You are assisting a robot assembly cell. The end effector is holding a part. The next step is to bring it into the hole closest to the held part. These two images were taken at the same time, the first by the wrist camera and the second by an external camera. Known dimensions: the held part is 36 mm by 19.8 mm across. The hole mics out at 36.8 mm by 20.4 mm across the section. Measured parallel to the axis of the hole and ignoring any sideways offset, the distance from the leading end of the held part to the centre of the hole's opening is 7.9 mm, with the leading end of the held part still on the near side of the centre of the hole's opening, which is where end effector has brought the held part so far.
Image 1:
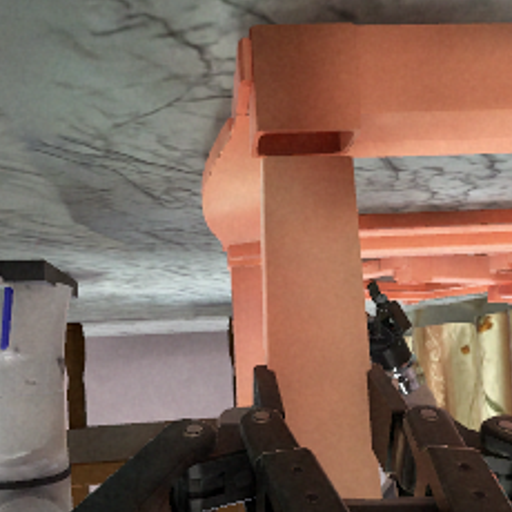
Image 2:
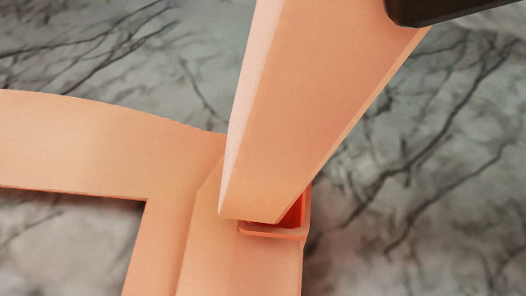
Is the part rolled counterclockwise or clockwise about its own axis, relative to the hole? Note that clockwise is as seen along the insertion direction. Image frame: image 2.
Counterclockwise
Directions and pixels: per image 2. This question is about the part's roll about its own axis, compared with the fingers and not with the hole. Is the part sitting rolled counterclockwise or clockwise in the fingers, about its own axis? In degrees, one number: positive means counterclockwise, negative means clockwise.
1
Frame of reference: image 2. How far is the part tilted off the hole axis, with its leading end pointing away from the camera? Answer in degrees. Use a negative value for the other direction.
-1
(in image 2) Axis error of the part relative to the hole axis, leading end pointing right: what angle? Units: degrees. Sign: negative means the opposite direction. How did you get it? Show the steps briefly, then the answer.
Leading end at [253, 169]
50 mm back along its center line: [295, 67]
If it were straight, that would be at [239, 69]
The difference has a component of 55.5 px right
At about 4.69 px/mm, that's 55.5 / 4.69 = 11.8 mm
Its back end leans asin(11.8 / 50) = 14° that way, so its leading end points left
So: -14
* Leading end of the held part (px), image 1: [304, 171]
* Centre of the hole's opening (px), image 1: [303, 143]
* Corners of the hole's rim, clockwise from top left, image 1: [259, 132], [357, 130], [342, 153], [254, 156]
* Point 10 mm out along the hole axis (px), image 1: [305, 168]
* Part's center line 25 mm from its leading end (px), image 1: [307, 226]
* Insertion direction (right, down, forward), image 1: [-0.05, -1.00, 0.03]
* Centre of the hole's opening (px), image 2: [277, 176]
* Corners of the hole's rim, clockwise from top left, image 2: [255, 129], [309, 133], [304, 230], [242, 224]
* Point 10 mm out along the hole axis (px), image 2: [278, 164]
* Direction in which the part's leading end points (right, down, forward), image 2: [-0.20, 0.49, 0.85]
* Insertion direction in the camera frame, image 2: [0.03, 0.47, 0.88]
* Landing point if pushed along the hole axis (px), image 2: [254, 178]
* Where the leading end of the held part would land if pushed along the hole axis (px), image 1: [303, 152]
